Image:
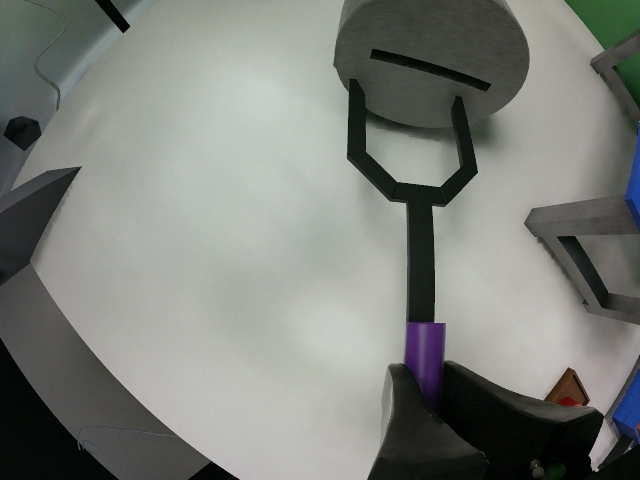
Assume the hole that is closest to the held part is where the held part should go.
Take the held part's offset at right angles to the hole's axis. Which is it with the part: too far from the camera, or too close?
Too far from the camera, 11.4 mm.
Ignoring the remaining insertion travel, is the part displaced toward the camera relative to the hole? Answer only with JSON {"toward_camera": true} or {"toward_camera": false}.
{"toward_camera": false}
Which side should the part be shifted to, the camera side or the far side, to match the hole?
The camera side, 11.4 mm.
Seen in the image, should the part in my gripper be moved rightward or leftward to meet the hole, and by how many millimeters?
Rightward, 16.7 mm
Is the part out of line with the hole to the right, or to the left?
left
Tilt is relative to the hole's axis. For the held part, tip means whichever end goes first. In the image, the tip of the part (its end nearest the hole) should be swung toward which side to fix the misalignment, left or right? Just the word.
right
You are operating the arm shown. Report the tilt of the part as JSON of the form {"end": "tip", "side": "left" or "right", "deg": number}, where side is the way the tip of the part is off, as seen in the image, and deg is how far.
{"end": "tip", "side": "left", "deg": 4}
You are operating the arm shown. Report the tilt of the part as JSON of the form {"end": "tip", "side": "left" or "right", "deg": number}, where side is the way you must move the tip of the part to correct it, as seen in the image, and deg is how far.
{"end": "tip", "side": "right", "deg": 4}
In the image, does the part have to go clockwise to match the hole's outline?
Yes.
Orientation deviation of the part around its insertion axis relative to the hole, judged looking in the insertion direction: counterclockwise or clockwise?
counterclockwise
